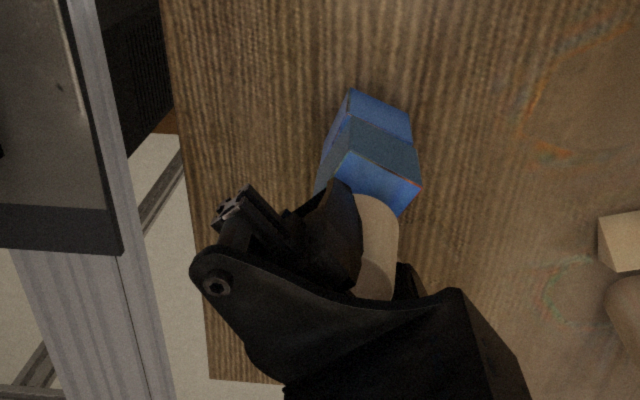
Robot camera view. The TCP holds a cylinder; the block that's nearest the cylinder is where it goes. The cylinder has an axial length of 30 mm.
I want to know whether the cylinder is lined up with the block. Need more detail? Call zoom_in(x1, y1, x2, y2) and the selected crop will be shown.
zoom_in(250, 90, 460, 300)
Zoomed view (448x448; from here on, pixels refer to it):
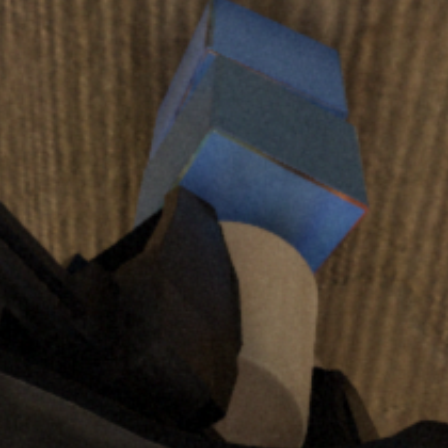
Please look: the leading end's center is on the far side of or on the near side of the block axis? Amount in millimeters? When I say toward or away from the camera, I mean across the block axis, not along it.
8.5 mm to the far side
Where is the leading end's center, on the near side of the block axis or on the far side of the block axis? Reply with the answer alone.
Far side
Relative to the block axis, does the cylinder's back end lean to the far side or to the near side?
Far side
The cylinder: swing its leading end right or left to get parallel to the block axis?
Left
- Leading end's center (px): (229, 292)
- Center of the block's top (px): (245, 233)
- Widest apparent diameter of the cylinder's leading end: 177 px
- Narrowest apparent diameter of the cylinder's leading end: 136 px
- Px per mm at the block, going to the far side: 5.1
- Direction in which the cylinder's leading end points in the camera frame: [0.17, -0.58, 0.79]
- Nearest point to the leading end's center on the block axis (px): (245, 249)
